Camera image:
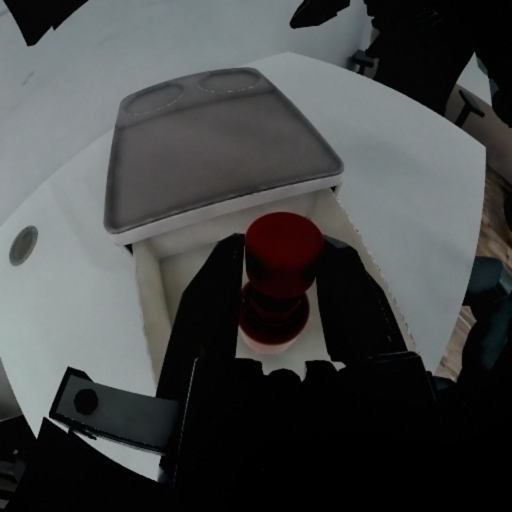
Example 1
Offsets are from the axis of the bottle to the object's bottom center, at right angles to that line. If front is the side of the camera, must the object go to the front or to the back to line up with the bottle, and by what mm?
To the front, 6.1 mm.

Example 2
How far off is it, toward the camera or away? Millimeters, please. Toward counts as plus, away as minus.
-6.1 mm

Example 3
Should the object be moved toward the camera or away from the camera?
toward the camera

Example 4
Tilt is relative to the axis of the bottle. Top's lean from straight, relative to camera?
12° away from the camera.

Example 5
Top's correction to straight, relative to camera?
12° toward the camera.
